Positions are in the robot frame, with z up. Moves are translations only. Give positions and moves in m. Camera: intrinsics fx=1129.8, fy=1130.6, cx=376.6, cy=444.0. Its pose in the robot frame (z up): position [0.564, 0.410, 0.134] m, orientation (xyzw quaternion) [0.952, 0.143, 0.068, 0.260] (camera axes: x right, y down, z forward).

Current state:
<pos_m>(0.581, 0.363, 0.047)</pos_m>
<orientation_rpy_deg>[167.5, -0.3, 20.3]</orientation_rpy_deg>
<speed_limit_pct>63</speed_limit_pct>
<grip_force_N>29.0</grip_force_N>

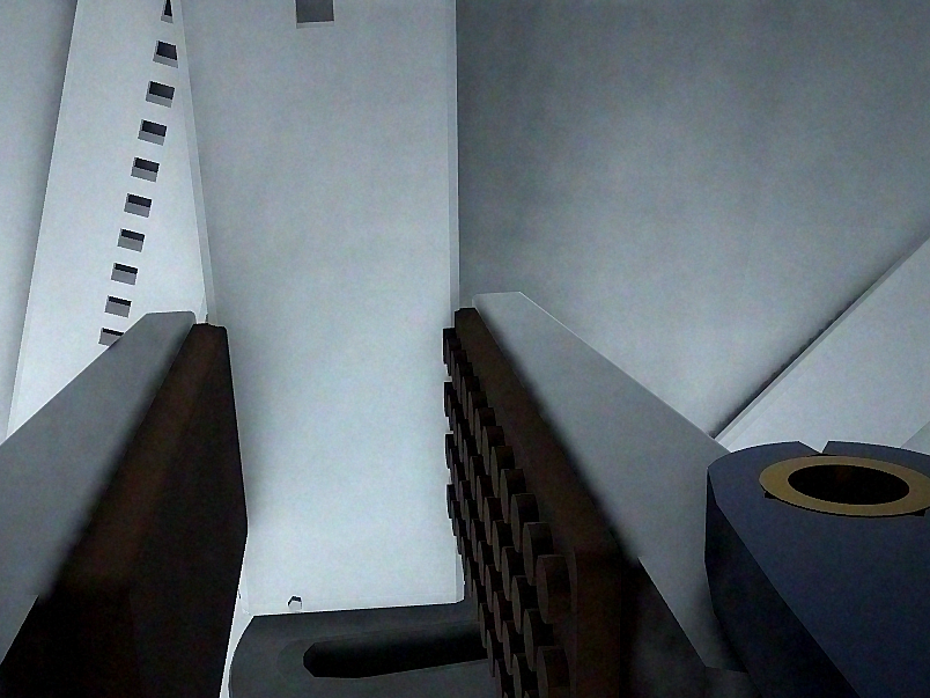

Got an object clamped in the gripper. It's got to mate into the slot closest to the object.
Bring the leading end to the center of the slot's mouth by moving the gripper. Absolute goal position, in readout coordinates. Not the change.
(0.587, 0.363, 0.052)
